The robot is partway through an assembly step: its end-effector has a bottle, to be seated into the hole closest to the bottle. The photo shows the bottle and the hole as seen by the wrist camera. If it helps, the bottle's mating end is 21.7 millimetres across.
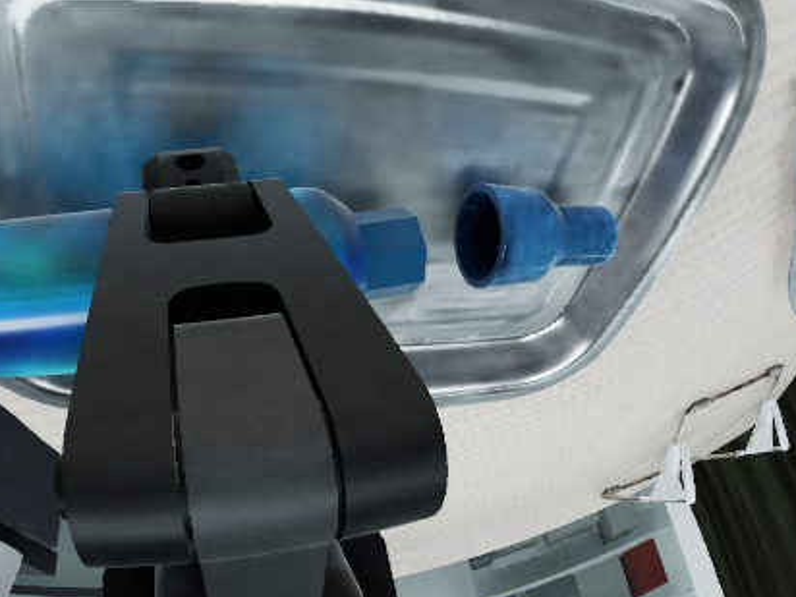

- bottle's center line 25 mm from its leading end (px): (320, 263)
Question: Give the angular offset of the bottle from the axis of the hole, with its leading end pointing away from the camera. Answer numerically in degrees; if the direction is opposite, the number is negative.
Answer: 3
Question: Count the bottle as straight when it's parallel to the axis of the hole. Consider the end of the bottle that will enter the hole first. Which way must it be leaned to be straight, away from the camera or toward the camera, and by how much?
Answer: Toward the camera, 3°
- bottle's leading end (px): (407, 249)
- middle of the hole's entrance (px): (477, 236)
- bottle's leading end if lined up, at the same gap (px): (414, 235)
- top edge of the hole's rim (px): (477, 190)
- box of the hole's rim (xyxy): [457, 191, 499, 281]
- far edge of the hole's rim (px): (456, 236)
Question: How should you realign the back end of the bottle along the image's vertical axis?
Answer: Tilt it up
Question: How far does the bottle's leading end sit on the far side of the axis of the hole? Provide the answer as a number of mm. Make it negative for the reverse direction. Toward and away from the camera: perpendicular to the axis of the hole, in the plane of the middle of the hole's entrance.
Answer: 4.3
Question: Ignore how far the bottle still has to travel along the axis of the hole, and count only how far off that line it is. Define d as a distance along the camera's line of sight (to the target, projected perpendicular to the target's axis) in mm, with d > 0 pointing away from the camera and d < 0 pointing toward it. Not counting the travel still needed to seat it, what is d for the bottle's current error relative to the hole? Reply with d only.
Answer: 4.3
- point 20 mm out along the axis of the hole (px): (411, 235)
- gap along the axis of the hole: 19.2 mm
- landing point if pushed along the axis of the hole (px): (469, 249)
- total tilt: 9°
